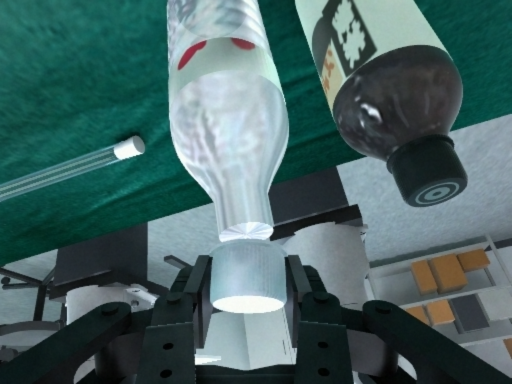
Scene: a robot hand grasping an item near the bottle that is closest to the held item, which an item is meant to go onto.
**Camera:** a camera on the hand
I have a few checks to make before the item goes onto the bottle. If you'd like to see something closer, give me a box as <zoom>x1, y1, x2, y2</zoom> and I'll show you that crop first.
<zoom>180, 160, 350, 330</zoom>
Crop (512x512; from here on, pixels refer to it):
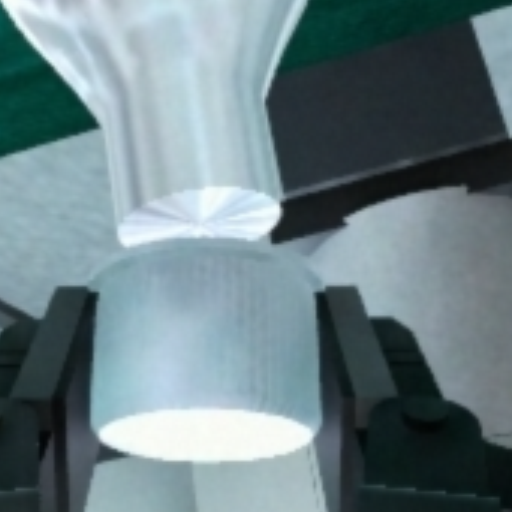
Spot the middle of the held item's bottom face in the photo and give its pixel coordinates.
(207, 284)
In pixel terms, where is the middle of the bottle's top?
(200, 225)
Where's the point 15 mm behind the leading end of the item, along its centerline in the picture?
(206, 386)
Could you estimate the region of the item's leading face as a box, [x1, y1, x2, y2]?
[89, 236, 324, 324]
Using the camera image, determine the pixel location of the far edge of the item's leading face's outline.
(212, 324)
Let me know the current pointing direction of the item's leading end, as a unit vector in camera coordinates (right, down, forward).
[0.00, -0.85, 0.53]
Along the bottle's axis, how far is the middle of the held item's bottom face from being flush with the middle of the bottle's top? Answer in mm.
12 mm
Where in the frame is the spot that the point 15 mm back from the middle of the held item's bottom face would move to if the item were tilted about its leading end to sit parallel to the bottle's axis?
(222, 385)
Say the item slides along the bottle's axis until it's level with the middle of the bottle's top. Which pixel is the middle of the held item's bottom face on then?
(196, 212)
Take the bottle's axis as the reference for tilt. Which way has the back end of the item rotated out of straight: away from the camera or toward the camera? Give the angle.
Toward the camera, 2°
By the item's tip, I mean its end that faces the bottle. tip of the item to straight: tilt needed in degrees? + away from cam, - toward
-2°
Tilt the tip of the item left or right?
Left
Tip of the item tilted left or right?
Right
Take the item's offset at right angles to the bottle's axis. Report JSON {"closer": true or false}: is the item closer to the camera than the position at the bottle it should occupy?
{"closer": true}
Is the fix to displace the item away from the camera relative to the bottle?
Yes
